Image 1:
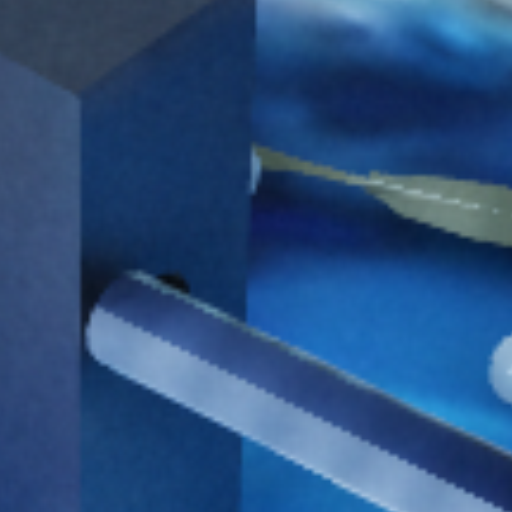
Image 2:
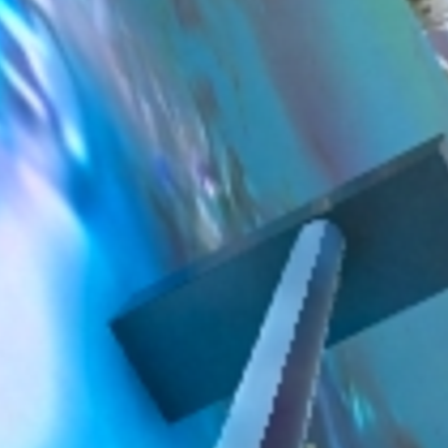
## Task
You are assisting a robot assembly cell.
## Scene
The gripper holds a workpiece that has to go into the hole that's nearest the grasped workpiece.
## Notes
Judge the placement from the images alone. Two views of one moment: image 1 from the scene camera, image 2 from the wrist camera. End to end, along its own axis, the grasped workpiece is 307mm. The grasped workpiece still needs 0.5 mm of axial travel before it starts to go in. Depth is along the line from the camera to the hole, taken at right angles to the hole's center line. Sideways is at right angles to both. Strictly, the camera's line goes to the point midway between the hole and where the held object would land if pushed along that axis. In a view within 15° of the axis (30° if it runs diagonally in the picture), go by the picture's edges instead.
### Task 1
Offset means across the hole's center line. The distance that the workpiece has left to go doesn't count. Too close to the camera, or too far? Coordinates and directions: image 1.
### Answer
Too close.
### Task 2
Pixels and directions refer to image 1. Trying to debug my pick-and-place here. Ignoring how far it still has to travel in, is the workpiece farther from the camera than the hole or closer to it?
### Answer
Closer
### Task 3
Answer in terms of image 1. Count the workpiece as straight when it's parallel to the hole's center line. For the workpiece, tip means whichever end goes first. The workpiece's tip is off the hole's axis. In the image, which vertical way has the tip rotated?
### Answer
Down
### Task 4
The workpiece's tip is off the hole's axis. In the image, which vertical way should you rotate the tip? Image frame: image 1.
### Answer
Up
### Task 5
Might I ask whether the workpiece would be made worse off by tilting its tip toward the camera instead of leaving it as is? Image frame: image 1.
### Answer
No
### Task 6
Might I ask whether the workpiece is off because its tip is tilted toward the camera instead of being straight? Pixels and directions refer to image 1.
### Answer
No
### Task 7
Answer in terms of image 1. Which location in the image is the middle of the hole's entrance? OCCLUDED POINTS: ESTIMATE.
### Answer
(151, 324)
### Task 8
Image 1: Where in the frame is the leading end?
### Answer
(119, 316)
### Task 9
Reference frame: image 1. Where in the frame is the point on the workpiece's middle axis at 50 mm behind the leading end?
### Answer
(492, 502)
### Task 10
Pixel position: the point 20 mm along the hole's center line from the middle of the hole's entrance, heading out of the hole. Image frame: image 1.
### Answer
(294, 408)
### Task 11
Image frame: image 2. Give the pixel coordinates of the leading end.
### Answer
(320, 242)
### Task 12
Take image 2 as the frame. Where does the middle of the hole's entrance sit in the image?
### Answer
(313, 275)
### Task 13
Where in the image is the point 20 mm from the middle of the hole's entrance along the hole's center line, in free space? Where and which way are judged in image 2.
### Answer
(299, 302)
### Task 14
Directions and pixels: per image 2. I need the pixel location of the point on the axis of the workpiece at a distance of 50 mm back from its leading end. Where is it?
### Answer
(303, 302)
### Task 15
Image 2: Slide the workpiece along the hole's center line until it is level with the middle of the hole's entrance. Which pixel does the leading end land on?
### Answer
(321, 242)
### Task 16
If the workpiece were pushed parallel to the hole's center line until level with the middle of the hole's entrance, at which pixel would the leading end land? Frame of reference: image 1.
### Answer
(116, 314)
